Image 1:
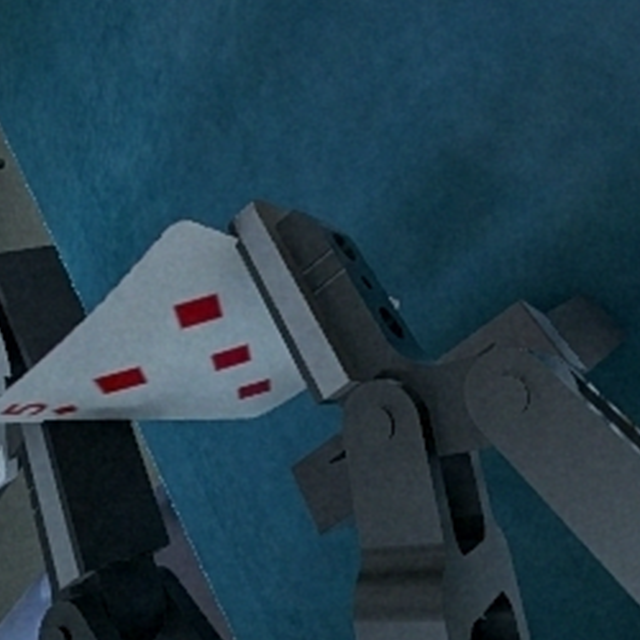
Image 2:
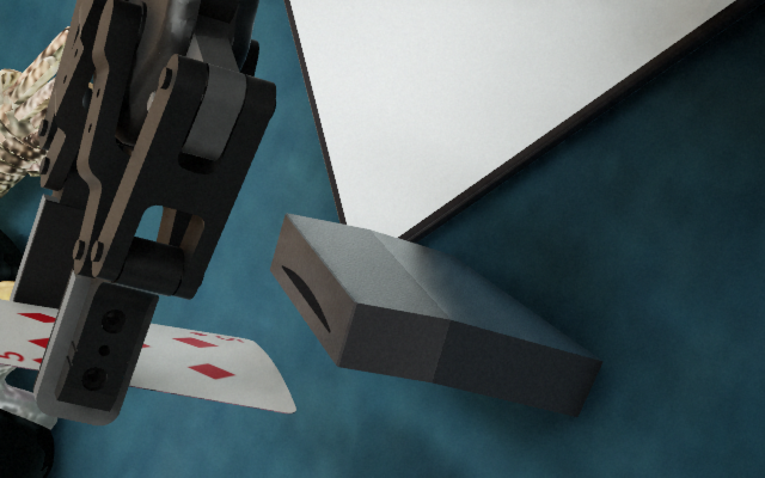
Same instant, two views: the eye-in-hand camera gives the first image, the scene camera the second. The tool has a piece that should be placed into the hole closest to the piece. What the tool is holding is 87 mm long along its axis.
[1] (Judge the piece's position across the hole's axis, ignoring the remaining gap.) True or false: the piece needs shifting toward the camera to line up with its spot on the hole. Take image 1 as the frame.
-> True
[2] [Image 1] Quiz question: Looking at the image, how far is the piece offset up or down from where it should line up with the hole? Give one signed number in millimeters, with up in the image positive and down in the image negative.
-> +8.6 mm
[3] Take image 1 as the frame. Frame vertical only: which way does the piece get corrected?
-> Toward the bottom
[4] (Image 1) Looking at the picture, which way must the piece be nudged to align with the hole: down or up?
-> Down
